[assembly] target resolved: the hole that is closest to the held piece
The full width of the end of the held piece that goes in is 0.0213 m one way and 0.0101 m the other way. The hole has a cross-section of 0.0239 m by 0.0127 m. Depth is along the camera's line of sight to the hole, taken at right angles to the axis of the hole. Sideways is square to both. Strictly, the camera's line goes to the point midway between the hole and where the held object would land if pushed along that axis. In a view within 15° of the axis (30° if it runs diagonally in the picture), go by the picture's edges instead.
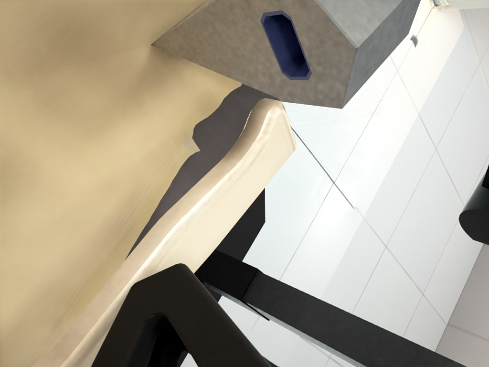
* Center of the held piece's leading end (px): [282, 121]
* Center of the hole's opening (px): [286, 47]
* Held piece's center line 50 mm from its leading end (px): [175, 242]
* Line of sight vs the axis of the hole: 52 degrees
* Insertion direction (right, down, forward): [0.62, -0.67, 0.40]
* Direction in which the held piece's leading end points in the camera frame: [0.60, -0.70, 0.40]
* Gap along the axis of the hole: 24 mm
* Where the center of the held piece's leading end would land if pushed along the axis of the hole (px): [325, 75]

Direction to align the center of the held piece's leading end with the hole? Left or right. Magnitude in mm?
Left, 16 mm

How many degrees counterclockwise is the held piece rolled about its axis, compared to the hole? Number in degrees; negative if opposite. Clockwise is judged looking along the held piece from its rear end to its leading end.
-9

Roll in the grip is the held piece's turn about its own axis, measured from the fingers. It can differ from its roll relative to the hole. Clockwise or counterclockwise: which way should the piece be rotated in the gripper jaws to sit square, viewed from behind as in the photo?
Counterclockwise

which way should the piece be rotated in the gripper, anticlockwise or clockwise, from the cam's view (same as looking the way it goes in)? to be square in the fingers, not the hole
anticlockwise

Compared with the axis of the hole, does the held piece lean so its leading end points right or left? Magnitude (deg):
Left, 2 degrees

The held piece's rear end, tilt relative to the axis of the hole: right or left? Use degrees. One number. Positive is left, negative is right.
-2
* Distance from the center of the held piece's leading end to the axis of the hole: 16 mm
